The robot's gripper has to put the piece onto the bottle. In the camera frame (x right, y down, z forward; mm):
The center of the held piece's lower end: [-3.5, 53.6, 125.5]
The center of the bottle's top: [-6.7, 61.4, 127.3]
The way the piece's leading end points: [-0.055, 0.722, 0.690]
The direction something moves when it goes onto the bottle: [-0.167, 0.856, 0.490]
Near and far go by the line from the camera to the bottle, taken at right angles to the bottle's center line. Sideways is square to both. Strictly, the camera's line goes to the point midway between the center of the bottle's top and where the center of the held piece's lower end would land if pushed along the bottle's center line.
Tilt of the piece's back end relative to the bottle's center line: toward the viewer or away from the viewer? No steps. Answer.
Toward
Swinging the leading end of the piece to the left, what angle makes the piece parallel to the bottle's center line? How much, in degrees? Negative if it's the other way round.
+4
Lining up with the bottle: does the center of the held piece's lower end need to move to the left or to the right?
Left
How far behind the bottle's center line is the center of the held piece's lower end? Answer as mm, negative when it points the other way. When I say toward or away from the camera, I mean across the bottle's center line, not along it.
+2.6
